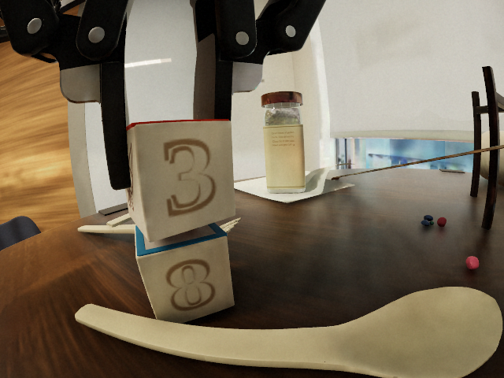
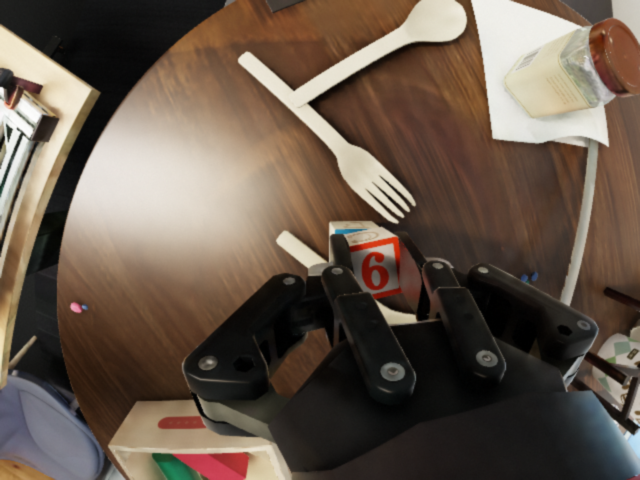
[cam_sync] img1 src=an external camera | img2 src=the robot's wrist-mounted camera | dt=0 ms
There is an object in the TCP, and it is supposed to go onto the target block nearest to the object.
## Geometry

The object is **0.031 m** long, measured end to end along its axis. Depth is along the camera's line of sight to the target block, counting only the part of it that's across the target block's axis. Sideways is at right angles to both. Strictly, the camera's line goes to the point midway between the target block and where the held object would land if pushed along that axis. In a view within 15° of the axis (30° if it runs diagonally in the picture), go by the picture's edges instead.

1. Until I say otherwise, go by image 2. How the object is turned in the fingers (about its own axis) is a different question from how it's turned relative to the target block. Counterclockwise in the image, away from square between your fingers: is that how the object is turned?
Yes
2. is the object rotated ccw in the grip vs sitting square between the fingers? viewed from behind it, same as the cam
yes
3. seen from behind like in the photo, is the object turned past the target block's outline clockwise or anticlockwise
anticlockwise
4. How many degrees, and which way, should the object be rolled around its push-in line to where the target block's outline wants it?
11° clockwise.
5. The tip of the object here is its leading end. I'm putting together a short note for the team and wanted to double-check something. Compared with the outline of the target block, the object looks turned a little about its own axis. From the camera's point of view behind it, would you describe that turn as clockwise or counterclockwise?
Counterclockwise
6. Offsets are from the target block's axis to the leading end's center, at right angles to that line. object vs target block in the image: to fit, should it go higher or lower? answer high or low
high
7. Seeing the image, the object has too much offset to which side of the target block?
The right
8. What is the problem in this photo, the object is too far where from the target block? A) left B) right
B
